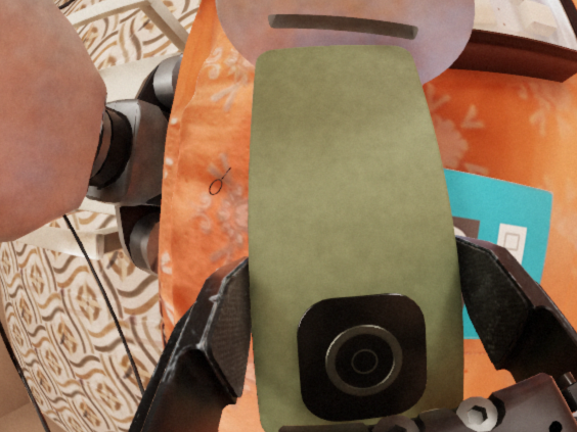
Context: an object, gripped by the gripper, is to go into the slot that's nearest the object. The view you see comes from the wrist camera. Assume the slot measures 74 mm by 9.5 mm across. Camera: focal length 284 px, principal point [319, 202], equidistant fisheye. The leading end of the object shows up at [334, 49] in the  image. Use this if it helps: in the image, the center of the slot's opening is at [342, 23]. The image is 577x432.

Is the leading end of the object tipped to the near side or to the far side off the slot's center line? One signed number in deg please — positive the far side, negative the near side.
1

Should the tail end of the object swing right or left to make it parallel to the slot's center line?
Left

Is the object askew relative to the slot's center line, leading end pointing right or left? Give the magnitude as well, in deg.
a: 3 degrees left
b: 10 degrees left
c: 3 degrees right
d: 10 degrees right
b

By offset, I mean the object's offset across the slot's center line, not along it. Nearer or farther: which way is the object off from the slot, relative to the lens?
Farther

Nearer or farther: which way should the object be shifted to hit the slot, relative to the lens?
Nearer

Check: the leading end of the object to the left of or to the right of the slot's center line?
Left

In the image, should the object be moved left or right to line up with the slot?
Right
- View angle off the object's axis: 43 degrees
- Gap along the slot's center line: 14 mm
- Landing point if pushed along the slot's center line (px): [336, 31]
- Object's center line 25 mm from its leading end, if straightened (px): [328, 89]
